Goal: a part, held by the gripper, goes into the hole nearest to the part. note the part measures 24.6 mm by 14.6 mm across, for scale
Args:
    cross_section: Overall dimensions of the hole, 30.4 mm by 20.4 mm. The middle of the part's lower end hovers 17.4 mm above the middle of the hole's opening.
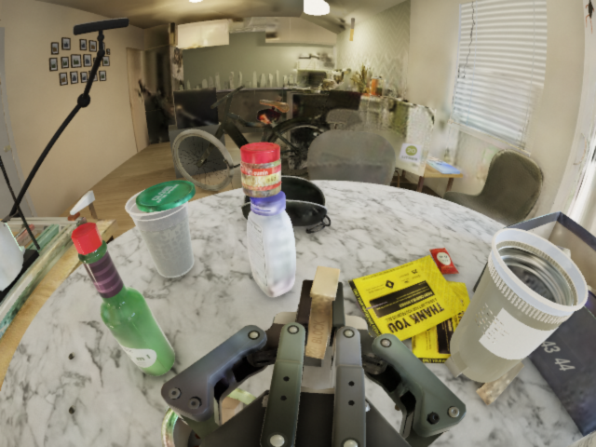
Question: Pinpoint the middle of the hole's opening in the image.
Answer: (312, 351)
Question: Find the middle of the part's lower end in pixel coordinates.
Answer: (317, 345)
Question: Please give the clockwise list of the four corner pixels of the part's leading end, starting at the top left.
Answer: (311, 331), (328, 334), (323, 359), (305, 356)
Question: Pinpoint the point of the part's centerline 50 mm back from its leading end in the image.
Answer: (322, 307)
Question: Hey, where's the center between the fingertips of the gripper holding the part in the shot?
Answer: (321, 291)
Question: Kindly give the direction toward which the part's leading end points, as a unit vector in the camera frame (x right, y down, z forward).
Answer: [-0.02, 0.84, 0.54]
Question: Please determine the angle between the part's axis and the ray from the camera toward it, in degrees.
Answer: 31 degrees
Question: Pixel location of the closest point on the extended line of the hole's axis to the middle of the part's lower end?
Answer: (314, 340)
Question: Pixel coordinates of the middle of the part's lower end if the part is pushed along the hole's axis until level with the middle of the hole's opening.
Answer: (315, 355)
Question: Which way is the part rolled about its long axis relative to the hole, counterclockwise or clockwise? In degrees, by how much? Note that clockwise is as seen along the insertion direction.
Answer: clockwise, 7 degrees
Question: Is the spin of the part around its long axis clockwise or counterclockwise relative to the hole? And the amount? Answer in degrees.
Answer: clockwise, 7 degrees
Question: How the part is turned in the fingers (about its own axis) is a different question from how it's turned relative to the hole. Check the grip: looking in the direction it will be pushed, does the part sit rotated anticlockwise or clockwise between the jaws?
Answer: It sits rotated clockwise between the jaws.
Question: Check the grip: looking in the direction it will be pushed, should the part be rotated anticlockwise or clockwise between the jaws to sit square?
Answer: It should be rotated anticlockwise between the jaws.
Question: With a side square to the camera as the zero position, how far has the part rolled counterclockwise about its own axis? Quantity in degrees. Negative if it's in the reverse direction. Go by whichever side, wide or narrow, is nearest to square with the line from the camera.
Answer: -4
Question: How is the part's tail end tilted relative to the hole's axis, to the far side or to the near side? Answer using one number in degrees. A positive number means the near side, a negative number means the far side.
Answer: +1
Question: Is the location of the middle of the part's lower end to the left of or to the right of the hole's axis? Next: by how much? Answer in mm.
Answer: right, 3 mm
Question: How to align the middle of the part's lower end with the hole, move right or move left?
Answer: left
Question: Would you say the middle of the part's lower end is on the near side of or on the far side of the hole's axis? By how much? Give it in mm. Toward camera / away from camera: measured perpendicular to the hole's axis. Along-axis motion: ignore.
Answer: near side, 4 mm
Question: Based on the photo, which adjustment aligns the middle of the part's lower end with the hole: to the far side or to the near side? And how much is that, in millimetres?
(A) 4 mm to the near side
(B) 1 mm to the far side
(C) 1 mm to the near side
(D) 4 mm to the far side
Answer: D
